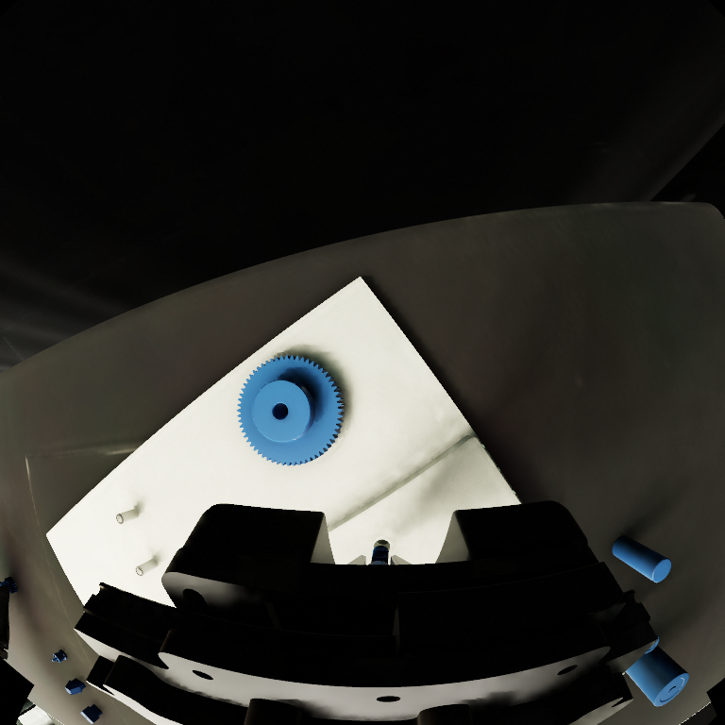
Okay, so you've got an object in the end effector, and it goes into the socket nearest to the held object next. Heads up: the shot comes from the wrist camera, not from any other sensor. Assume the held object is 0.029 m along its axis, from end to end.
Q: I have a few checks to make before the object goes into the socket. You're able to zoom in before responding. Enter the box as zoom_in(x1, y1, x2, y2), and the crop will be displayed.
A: zoom_in(330, 500, 430, 600)
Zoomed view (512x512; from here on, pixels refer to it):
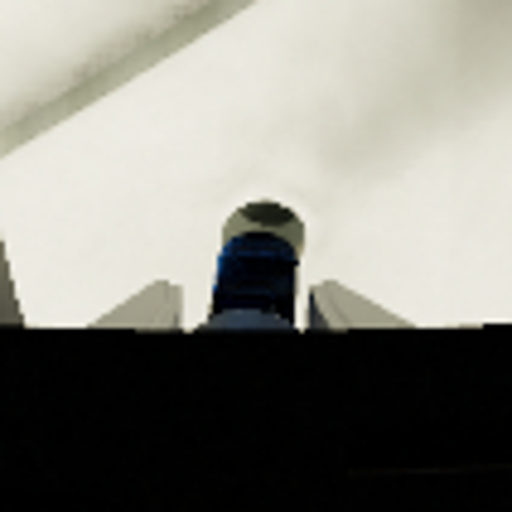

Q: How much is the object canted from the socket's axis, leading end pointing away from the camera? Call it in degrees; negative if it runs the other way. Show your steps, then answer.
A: If it were straight, the object would be seen about 24° from end-on
It's seen about 28° from end-on
Its rear end leans 28 - 24 = 4° away from the camera, so its leading end points toward the camera
Final answer: -4

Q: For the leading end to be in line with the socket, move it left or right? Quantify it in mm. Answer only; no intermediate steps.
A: 0.3 mm right

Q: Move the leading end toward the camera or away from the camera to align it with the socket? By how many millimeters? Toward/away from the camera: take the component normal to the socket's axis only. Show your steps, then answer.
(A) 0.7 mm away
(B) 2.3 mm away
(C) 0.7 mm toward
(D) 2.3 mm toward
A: Leading end at (257, 263), socket at (264, 238)
Gap along the axis ≈ 12.1 mm
Pushed straight in, it lands at (264, 218)
Its miss has a component of 19.0 px toward the camera
Scale that way ≈ 8.34 px/mm
Offset = 19.0 / 8.34 = 2.3 mm
Final answer: B
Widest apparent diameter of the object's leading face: 82 px
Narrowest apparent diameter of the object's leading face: 68 px
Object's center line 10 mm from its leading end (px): (252, 311)
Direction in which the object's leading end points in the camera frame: [0.10, 0.05, 0.99]
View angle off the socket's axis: 23 deg
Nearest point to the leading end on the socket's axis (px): (257, 283)
